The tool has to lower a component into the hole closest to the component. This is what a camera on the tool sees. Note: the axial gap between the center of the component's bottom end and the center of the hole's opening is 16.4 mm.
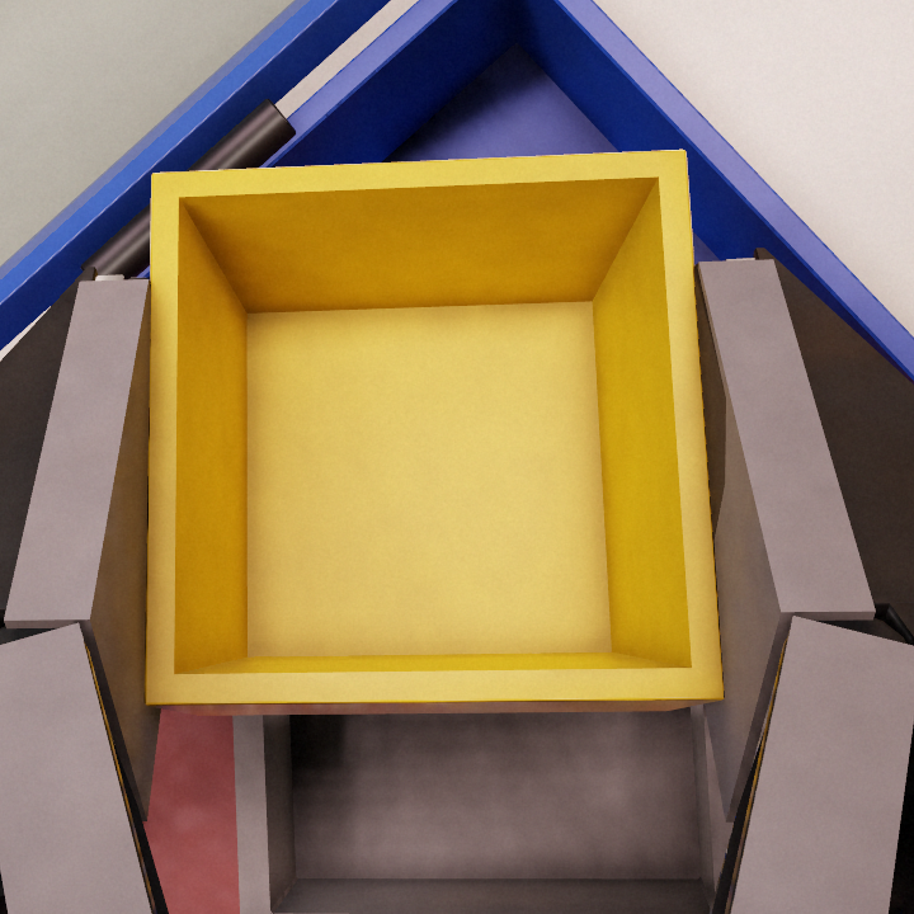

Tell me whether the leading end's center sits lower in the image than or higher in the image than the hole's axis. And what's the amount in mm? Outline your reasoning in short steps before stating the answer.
Leading end at (422, 481), hole at (476, 691)
Gap along the axis ≈ 16.4 mm
Pushed straight in, it lands at (435, 486)
Its miss has a component of 204.4 px toward the top of the picture
Scale that way ≈ 9.03 px/mm
Offset = 204.4 / 9.03 = 22.6 mm
Answer: Higher, 22.6 mm

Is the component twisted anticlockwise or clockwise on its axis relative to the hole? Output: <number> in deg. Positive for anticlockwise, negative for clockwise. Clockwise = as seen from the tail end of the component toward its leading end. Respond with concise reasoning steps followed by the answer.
Across its leading end, its midline runs from (197, 487) to (654, 476)
Matched to the hole, that would run from (197, 490) to (653, 473)
So it's rolled about 1° clockwise
Answer: -1

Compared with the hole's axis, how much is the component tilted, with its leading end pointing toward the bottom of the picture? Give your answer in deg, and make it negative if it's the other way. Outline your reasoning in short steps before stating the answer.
Leading end at (422, 481)
20 mm back along its center line: (421, 440)
If it were straight, that would be at (402, 474)
The difference has a component of 34.3 px toward the top of the picture
At about 11.37 px/mm, that's 34.3 / 11.37 = 3.0 mm
Its tail end leans asin(3.0 / 20) = 9° that way, so its leading end points toward the bottom of the picture
Answer: +9

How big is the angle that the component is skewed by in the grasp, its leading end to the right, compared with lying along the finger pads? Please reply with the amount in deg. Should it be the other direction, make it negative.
0

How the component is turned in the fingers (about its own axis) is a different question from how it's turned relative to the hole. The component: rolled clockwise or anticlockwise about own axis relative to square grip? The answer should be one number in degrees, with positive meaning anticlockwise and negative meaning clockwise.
0
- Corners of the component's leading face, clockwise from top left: (198, 273), (640, 257), (669, 711), (196, 715)
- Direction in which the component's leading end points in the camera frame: [0.10, 0.22, 0.97]
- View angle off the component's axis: 11°
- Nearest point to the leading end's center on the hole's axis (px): (467, 709)
